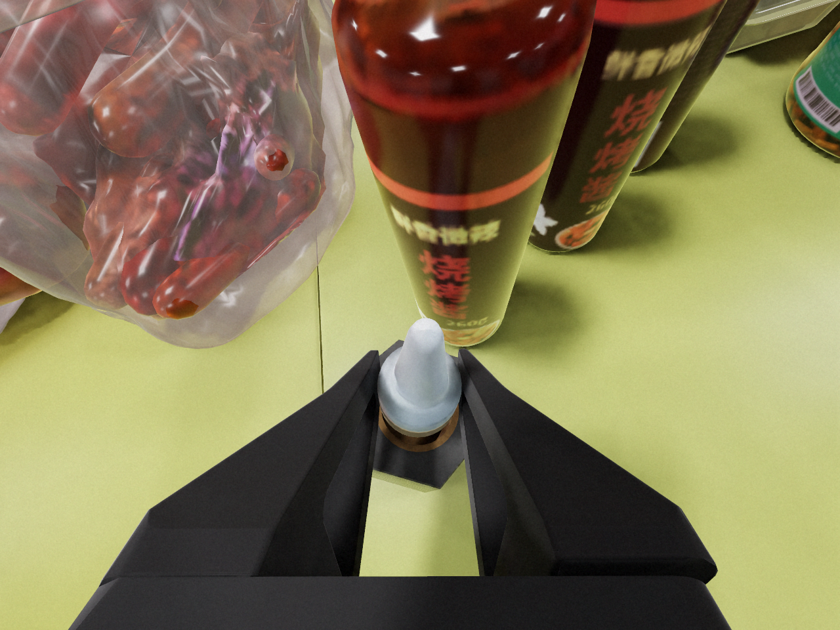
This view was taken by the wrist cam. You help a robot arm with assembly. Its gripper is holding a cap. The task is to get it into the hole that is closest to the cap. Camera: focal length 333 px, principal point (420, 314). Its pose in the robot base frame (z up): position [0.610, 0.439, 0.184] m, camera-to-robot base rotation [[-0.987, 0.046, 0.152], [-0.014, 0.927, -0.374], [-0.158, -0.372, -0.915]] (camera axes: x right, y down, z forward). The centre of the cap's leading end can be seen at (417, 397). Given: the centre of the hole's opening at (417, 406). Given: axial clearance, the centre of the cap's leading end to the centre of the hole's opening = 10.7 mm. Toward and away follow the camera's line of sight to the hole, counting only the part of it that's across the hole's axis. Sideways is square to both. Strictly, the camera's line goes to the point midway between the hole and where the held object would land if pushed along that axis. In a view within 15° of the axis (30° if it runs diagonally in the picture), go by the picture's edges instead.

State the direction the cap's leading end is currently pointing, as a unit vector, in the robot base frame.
[0.20, 0.09, -0.98]
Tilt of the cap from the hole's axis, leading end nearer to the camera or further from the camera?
further
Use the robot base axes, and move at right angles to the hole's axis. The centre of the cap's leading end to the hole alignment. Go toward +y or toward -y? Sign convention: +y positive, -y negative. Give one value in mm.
0.4
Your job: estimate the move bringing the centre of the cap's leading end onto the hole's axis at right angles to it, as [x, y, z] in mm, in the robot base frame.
[-1.7, 0.4, -0.5]
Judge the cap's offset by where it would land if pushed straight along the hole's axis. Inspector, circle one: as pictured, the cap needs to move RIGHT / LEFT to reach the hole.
Right
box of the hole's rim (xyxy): [381, 371, 452, 444]
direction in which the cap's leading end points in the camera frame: [-0.04, 0.46, 0.89]
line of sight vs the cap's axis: 14°
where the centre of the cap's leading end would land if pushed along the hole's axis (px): (413, 405)
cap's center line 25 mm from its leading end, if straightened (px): (431, 373)
